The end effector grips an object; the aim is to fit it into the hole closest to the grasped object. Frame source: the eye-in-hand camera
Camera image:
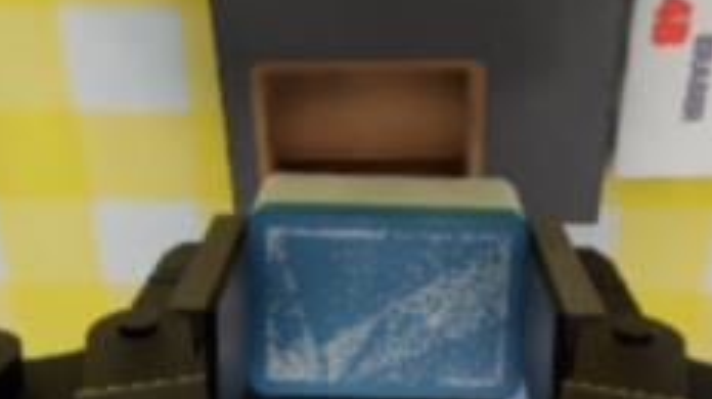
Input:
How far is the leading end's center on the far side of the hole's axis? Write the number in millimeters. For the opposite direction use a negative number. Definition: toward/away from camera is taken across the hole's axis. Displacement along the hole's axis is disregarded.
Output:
-2

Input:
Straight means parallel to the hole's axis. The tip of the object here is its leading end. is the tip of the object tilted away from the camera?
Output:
yes

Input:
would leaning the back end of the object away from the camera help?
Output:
yes

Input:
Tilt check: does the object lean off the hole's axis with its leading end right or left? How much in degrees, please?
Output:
right, 1 deg

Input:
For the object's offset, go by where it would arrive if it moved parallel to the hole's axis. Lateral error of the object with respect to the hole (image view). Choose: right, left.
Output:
Right

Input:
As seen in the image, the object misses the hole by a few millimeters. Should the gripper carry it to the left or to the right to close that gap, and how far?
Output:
To the left, 4 mm
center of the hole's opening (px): [369, 132]
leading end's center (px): [386, 256]
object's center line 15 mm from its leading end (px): [386, 296]
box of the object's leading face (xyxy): [266, 169, 512, 339]
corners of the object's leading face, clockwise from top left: [266, 169], [512, 176], [503, 339], [266, 332]
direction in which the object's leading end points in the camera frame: [0.02, -0.20, 0.98]
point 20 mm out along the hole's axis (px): [367, 193]
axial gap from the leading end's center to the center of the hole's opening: 39 mm
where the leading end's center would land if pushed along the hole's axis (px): [386, 125]
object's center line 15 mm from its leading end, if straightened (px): [387, 322]
